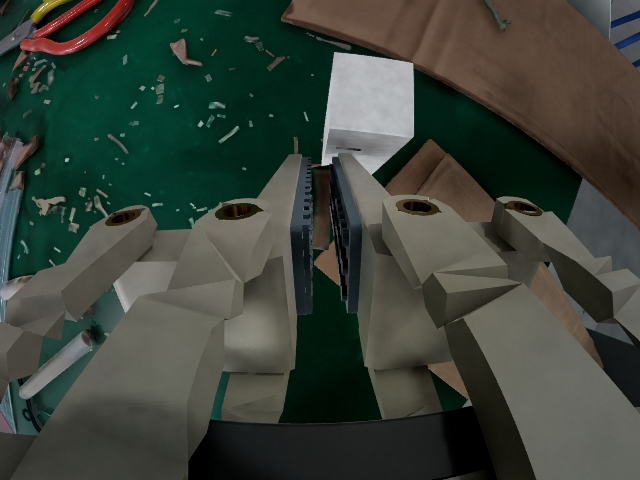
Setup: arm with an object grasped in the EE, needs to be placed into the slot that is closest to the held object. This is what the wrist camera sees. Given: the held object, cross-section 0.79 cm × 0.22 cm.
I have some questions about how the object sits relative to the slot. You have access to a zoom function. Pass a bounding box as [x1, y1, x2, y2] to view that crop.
[260, 130, 400, 270]
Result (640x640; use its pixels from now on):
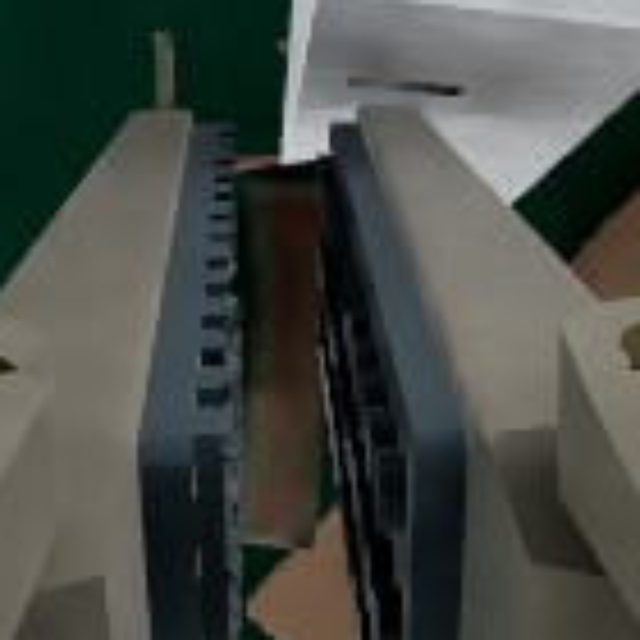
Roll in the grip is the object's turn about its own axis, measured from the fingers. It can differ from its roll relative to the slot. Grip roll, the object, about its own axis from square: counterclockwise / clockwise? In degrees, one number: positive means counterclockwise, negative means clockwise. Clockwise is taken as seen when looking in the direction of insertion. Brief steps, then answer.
Across its leading end, its midline runs from x=245, y=155 to x=345, y=158
Square in the fingers, that would run from x=243, y=152 to x=346, y=160
So it's rolled about 15° counterclockwise
So: 15
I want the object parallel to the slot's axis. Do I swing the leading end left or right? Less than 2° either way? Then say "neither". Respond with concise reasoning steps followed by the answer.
Leading end at x=294, y=156
20 mm back along its center line: x=275, y=418
If it were straight, that would be at x=275, y=418
The difference has a component of 0.8 px left
At about 13.33 px/mm, that's 0.8 / 13.33 = 0.1 mm
Its rear end leans asin(0.1 / 20) = 0° that way
So: neither
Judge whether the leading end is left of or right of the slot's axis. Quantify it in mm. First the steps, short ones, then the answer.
Leading end at x=294, y=156, slot at x=405, y=86
Gap along the axis ≈ 5.6 mm
Pushed straight in, it lands at x=300, y=86
Its miss has a component of 105.4 px left
Scale that way ≈ 13.21 px/mm
Offset = 105.4 / 13.21 = 8.0 mm
So: 8.0 mm left
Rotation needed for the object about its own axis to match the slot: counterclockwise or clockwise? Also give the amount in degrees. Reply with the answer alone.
16° clockwise
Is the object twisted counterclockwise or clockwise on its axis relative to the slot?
Counterclockwise
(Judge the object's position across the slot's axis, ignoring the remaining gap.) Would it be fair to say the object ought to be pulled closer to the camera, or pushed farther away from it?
pulled
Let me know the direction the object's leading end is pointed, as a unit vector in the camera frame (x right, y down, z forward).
[0.08, -1.00, -0.04]
